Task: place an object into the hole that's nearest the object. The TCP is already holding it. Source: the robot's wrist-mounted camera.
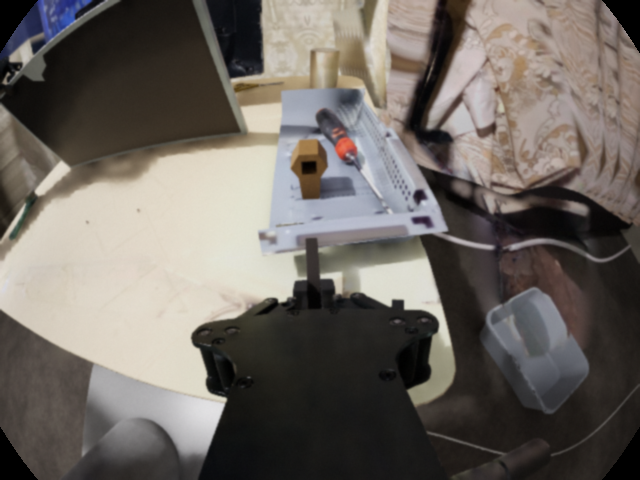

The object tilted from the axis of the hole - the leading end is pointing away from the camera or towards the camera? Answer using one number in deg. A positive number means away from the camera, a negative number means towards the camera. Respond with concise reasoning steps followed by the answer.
If it were straight, the object would be seen about 51° from end-on
It's seen about 60° from end-on
Its rear end leans 60 - 51 = 9° away from the camera, so its leading end points towards the camera
Answer: -9
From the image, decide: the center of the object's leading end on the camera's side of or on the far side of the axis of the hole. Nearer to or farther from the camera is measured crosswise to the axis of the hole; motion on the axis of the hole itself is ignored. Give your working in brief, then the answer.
Leading end at (311, 241), hole at (309, 168)
Gap along the axis ≈ 81.0 mm
Pushed straight in, it lands at (311, 169)
Its miss has a component of 1.6 px away from the camera
Scale that way ≈ 0.92 px/mm
Offset = 1.6 / 0.92 = 1.7 mm
Answer: far side
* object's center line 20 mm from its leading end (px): (312, 268)
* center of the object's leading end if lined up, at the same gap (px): (308, 239)
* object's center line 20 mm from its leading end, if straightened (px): (312, 266)
